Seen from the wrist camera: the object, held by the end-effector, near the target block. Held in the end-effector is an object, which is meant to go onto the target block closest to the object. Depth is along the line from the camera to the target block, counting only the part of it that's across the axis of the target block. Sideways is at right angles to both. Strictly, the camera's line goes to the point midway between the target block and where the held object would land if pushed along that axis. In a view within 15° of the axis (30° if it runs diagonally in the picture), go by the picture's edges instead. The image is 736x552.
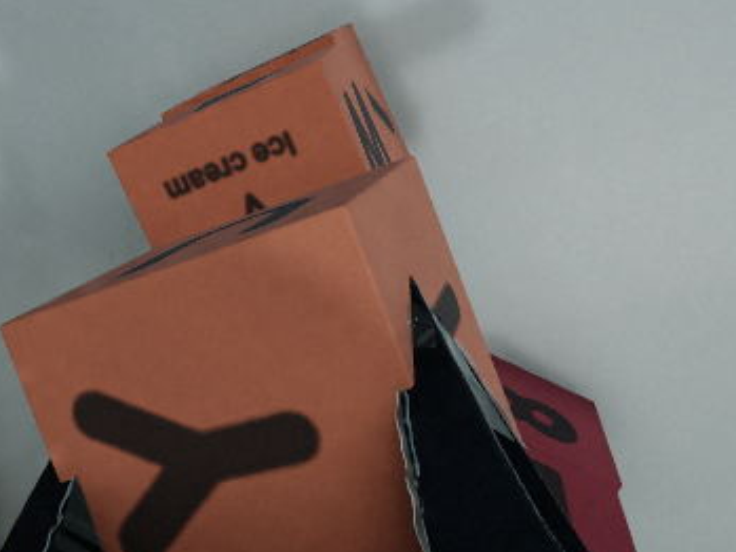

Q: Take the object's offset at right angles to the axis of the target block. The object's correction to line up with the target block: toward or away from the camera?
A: Toward

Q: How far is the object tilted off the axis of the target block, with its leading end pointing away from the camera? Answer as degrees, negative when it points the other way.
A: 1
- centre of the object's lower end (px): (329, 339)
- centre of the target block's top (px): (258, 216)
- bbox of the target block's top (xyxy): [104, 57, 416, 359]
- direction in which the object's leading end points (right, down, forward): [0.31, -0.15, 0.94]
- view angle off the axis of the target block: 18°
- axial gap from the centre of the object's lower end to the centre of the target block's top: 37.5 mm
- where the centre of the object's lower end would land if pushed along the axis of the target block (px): (350, 271)
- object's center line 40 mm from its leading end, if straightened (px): (294, 456)
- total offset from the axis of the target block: 22.1 mm
